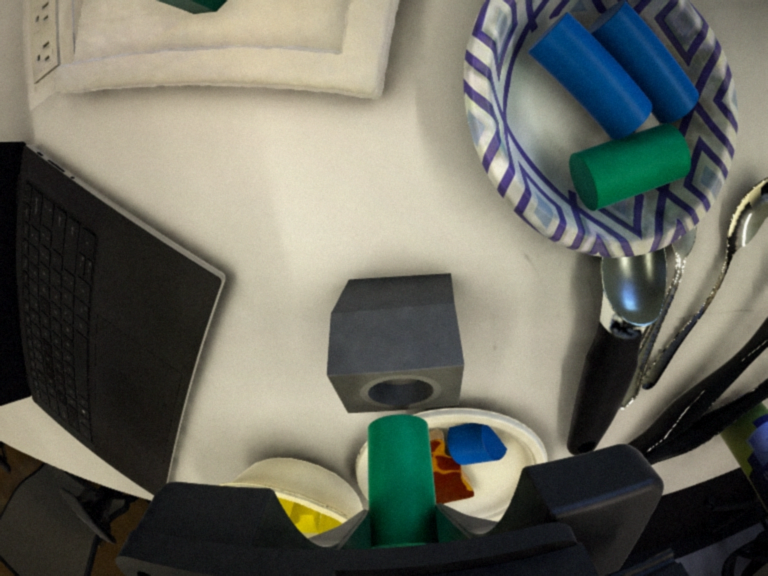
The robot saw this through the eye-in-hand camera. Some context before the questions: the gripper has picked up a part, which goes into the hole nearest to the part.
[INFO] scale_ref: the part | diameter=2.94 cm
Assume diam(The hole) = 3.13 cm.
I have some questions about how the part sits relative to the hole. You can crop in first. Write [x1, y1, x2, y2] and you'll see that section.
[270, 286, 560, 576]
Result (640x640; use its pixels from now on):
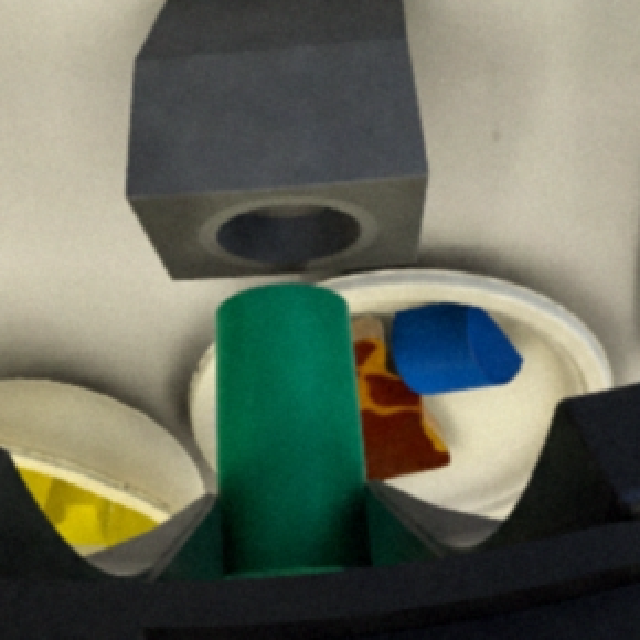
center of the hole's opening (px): (288, 235)
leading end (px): (282, 312)
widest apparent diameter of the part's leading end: 134 px
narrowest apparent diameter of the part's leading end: 56 px
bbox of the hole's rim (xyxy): [216, 204, 361, 262]
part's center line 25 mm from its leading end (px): (288, 418)
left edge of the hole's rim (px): (216, 238)
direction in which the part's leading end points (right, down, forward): [-0.03, -0.69, 0.73]

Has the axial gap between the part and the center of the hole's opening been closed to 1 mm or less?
no
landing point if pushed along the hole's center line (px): (279, 255)
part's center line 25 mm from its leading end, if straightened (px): (286, 422)

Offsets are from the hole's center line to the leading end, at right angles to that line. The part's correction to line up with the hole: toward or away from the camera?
Toward

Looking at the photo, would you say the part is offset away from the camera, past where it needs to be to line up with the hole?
Yes

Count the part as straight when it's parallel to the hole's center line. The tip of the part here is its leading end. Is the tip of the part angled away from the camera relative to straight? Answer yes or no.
yes

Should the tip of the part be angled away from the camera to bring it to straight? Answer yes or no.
no
